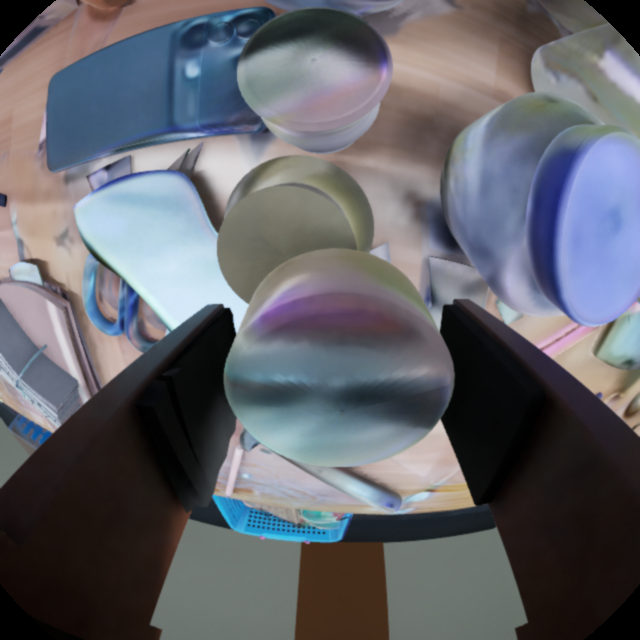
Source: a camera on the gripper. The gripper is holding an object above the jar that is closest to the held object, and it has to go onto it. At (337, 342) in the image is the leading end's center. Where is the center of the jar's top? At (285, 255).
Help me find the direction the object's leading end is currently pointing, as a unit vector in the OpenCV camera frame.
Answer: [0.03, -0.53, 0.85]
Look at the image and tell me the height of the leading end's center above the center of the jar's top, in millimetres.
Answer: 13.5 mm
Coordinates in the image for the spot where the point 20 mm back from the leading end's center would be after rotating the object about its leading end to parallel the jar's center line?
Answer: (339, 399)
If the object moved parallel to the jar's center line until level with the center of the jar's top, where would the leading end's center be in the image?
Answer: (336, 315)
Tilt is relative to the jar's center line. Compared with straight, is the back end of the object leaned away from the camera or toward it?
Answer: Away from the camera
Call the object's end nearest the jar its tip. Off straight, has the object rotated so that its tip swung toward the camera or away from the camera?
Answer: Toward the camera
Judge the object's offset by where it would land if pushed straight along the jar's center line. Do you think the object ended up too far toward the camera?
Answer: No
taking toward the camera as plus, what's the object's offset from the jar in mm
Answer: -16.0 mm
